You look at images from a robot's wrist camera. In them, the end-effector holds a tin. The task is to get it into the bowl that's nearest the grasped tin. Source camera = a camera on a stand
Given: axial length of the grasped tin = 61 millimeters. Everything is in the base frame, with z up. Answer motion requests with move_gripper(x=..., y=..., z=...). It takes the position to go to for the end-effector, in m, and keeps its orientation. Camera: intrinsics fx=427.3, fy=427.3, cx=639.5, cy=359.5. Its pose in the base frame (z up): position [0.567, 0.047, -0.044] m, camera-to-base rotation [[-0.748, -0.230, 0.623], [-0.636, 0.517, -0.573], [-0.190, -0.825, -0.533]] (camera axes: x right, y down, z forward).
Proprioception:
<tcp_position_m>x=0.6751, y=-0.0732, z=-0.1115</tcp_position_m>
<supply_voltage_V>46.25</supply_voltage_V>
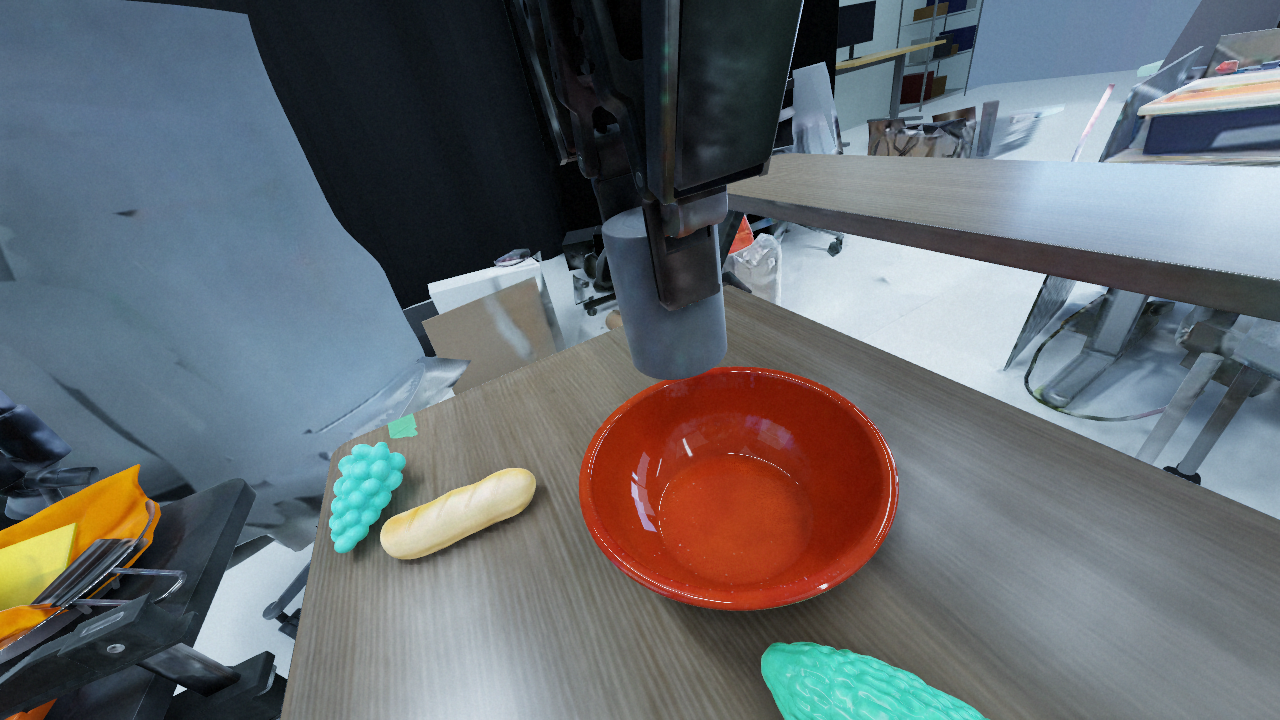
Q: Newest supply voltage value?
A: 46.25 V
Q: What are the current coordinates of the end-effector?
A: x=0.6751, y=-0.0732, z=-0.1115
